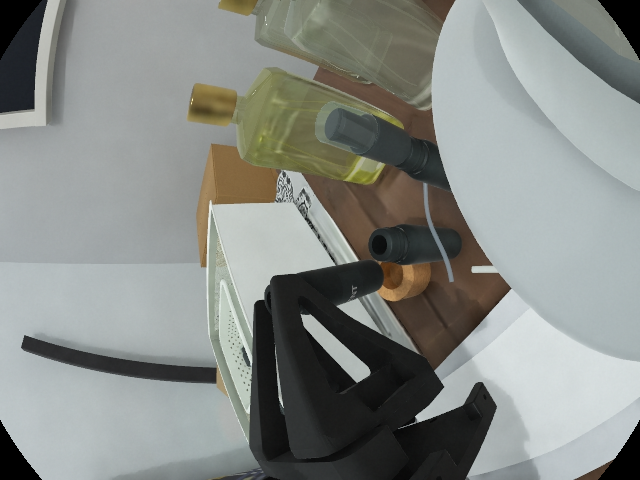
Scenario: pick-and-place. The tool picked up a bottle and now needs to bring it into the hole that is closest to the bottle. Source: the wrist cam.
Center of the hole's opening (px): (390, 273)
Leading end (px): (371, 275)
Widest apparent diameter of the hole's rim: 32 px
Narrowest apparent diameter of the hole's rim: 25 px
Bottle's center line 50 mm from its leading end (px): (318, 289)
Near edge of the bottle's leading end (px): (384, 273)
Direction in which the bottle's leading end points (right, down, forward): [0.74, -0.06, 0.67]
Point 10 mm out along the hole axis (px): (382, 274)
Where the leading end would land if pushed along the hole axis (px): (392, 272)

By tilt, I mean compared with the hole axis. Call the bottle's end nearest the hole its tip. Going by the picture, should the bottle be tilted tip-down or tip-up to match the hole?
tip-down

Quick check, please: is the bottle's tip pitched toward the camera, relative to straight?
No

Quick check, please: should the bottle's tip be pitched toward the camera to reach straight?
Yes
